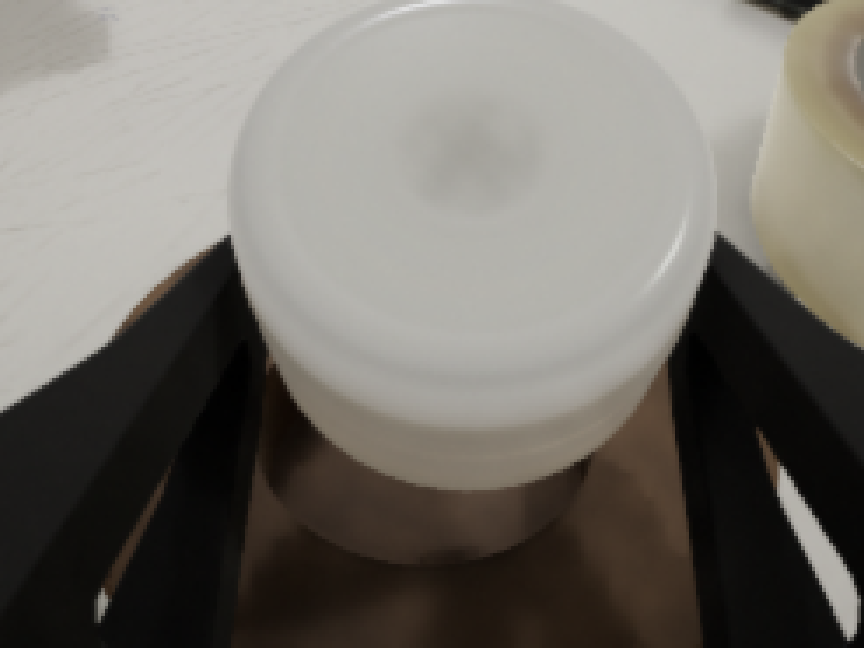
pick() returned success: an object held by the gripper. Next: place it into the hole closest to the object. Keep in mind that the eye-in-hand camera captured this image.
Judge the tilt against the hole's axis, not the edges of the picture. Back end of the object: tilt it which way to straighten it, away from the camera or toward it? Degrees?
Away from the camera, 18°

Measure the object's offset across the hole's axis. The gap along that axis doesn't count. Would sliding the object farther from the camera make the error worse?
No

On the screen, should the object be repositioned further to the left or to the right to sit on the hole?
It should be repositioned further to the left.

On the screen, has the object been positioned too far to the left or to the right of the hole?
It has been positioned too far to the right.

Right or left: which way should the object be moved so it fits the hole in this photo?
left
